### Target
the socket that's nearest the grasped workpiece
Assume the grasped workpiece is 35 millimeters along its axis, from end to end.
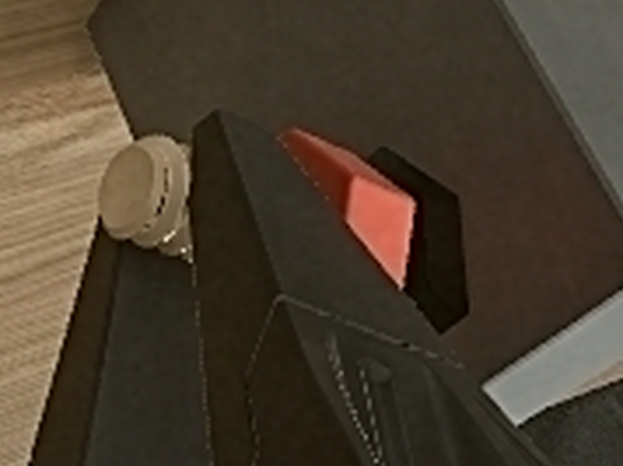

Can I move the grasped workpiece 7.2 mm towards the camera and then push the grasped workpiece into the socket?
Not yet. That move goes the wrong way. Swing the grasped workpiece's tail end 19 degrees down in the image and 8 degrees away from the camera, pivoting on its leading end. Move the grasped workpiece 7.2 mm away from the camera. Then guide it straight in.
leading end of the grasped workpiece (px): (336, 255)
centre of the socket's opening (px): (392, 254)
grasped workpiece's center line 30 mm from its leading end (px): (162, 194)
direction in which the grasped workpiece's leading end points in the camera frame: [0.71, 0.25, 0.66]
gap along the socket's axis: 17.0 mm
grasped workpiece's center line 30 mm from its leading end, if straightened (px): (142, 284)
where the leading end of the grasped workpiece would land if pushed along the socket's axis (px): (427, 242)
